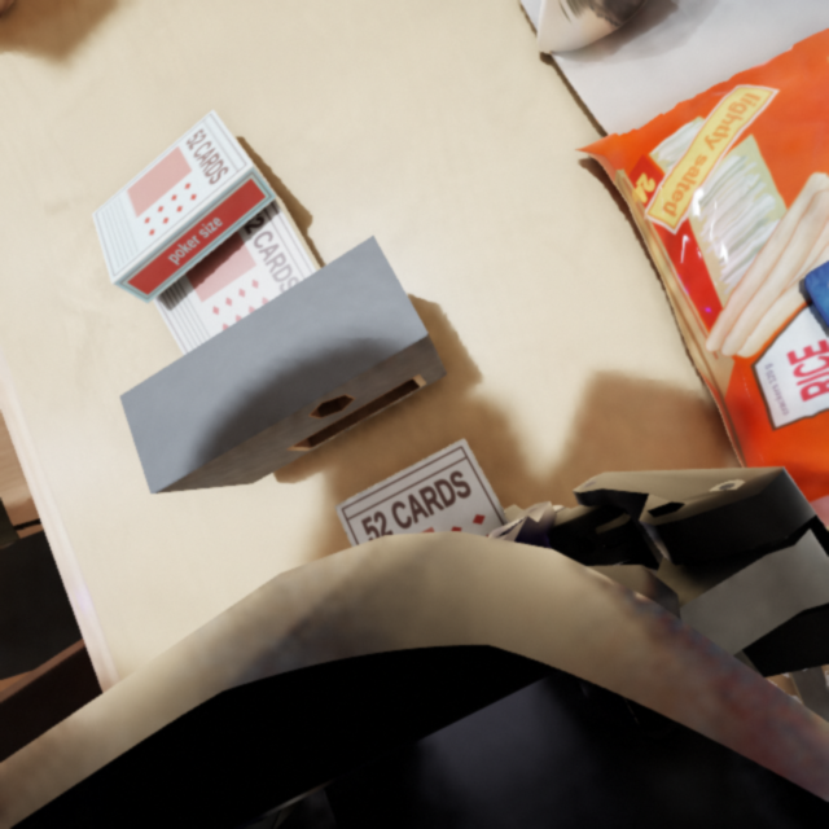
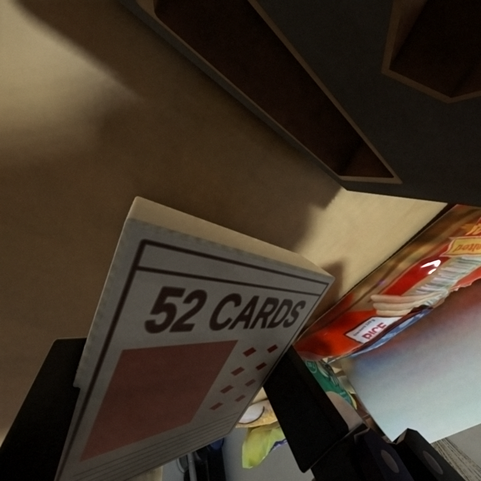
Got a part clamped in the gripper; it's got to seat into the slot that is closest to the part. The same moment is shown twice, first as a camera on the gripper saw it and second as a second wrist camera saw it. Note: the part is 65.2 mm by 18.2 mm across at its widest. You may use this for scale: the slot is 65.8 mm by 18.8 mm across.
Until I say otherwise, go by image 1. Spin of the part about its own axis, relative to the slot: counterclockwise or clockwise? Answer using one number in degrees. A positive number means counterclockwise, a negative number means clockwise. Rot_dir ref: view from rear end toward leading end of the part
-5.9
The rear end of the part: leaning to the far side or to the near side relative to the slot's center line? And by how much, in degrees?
0.8 degrees to the far side
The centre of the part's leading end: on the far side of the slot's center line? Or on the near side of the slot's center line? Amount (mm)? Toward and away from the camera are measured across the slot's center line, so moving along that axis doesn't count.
2.9 mm to the near side
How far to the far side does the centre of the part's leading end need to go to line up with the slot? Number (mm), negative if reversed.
2.9
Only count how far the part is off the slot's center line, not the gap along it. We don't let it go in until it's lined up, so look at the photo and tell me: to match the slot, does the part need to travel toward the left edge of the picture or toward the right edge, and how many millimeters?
Toward the left edge, 6.7 mm
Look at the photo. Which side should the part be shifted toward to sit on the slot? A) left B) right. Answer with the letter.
A
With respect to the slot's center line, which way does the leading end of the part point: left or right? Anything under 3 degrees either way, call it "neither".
neither
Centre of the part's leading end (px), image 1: [401, 472]
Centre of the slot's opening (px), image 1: [358, 415]
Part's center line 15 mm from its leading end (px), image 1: [416, 501]
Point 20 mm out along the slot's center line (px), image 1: [375, 452]
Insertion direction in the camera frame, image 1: [-0.45, -0.87, 0.21]
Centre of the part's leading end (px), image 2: [257, 245]
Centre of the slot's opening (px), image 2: [296, 111]
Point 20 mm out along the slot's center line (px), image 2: [259, 189]
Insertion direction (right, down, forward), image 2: [0.43, -0.88, -0.20]
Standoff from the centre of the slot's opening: 34.3 mm
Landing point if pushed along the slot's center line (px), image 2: [318, 128]
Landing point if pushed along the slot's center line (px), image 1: [370, 408]
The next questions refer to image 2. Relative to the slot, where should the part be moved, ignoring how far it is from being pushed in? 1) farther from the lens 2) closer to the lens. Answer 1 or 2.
2
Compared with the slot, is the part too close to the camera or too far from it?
Too far
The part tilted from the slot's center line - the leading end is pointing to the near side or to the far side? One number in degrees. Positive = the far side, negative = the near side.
-0.7
